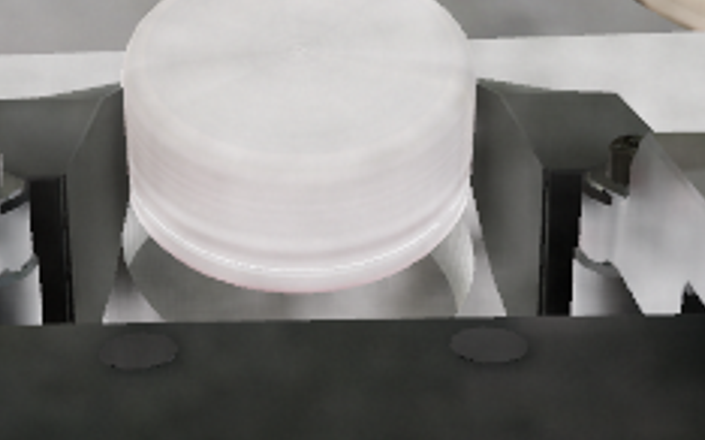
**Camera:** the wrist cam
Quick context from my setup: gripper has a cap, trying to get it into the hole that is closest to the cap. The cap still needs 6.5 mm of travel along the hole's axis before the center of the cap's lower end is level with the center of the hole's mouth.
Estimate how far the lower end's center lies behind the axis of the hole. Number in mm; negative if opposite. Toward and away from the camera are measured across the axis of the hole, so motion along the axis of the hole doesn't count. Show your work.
Lower end at [298, 166], hole at [299, 237]
Gap along the axis ≈ 6.5 mm
Pushed straight in, it lands at [293, 205]
Its miss has a component of 30.9 px away from the viewer
Scale that way ≈ 5.34 px/mm
Offset = 30.9 / 5.34 = 5.8 mm
Answer: 5.8

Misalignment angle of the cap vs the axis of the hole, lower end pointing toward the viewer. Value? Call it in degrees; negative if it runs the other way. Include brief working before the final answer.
If it were straight, the cap would be seen about 50° from end-on
It's seen about 47° from end-on
Its tail end leans 50 - 47 = 3° toward the viewer, so its lower end points away from the viewer
Answer: -3

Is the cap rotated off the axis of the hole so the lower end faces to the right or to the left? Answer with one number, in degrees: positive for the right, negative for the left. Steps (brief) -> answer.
Lower end at [298, 166]
10 mm back along its center line: [298, 105]
If it were straight, that would be at [306, 102]
The difference has a component of 7.3 px to the left
At about 8.3 px/mm, that's 7.3 / 8.3 = 0.9 mm
Its tail end leans asin(0.9 / 10) = 5° that way, so its lower end points to the right
Answer: 5

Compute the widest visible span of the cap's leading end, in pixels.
343

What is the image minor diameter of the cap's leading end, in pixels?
236

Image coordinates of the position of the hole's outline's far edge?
[312, 129]

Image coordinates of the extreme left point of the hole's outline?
[125, 214]

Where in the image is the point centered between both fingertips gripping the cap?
[297, 90]

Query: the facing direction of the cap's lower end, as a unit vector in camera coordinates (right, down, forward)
[0.00, 0.78, 0.62]

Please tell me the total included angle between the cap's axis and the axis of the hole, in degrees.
6
